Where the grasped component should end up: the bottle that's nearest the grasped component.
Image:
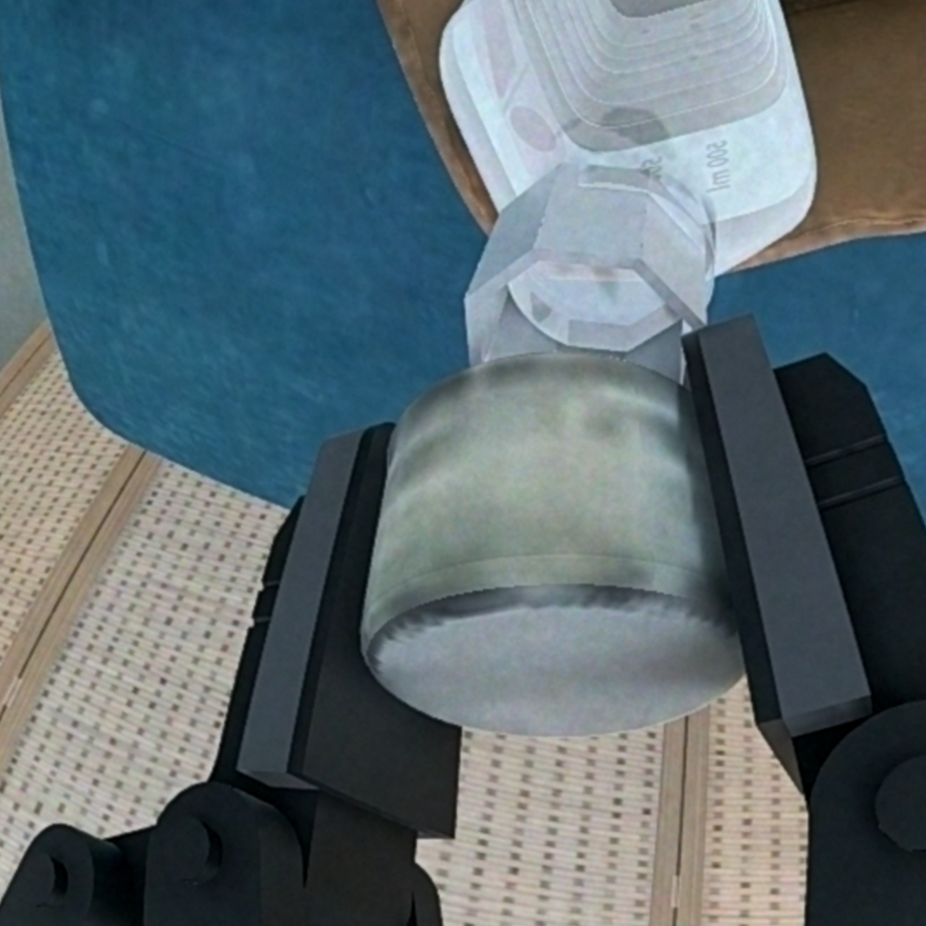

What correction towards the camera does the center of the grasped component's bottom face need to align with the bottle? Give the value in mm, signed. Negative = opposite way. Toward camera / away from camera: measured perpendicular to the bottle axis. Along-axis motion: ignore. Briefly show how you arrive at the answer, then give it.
Leading end at [557, 476], bottle at [582, 349]
Gap along the axis ≈ 13.5 mm
Pushed straight on, it lands at [575, 379]
Its miss has a component of 30.2 px further from the camera
Scale that way ≈ 6.85 px/mm
Offset = 30.2 / 6.85 = 4.4 mm
=> 4.4
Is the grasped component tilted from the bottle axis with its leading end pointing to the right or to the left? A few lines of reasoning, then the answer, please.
Leading end at [557, 476]
20 mm back along its center line: [561, 669]
If it were straight, that would be at [523, 667]
The difference has a component of 37.0 px to the right
At about 12.76 px/mm, that's 37.0 / 12.76 = 2.9 mm
Its back end leans asin(2.9 / 20) = 8° that way, so its leading end points to the left
=> left
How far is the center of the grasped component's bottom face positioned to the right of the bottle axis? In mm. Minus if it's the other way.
-0.1
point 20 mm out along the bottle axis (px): [554, 504]
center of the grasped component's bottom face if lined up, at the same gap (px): [564, 447]
